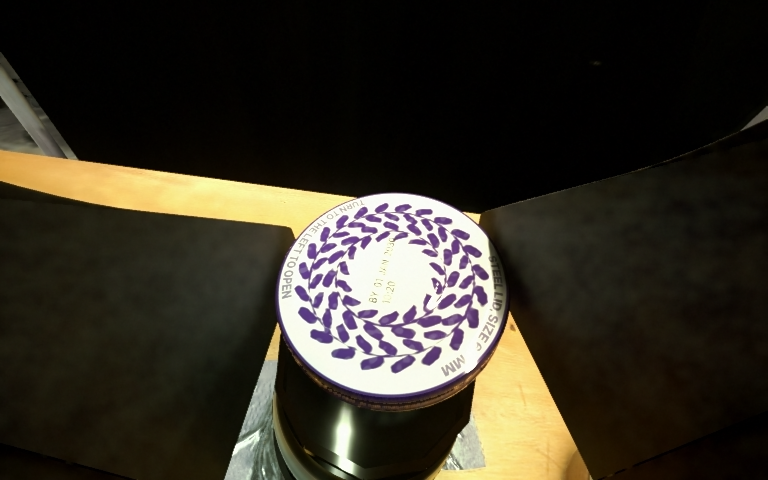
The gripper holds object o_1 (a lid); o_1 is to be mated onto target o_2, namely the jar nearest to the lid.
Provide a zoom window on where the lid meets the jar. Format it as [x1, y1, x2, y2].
[140, 90, 530, 480]
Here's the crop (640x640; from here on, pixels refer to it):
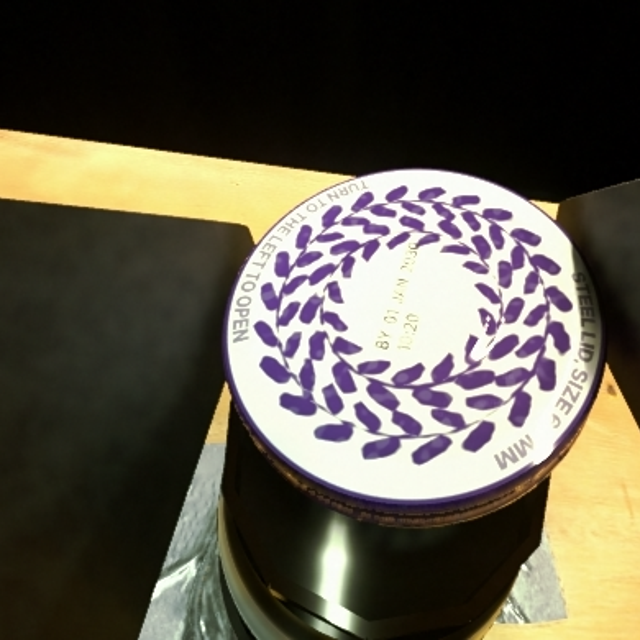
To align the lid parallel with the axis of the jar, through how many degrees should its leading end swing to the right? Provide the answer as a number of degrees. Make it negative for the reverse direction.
-9
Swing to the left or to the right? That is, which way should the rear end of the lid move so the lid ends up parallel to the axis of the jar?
Right
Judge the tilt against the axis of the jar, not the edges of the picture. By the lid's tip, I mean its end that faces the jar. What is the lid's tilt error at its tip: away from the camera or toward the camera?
The tip is off by 8° away from the camera.
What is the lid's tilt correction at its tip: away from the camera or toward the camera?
The tip needs 8° toward the camera.
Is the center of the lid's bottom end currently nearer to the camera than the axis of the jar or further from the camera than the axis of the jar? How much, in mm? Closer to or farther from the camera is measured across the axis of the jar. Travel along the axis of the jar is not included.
15 mm further
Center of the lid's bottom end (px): (412, 322)
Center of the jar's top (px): (393, 426)
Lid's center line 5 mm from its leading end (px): (411, 308)
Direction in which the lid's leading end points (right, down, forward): [0.06, 0.61, 0.79]
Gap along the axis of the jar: 12 mm
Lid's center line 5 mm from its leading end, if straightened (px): (416, 306)
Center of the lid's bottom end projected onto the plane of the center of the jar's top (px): (402, 355)
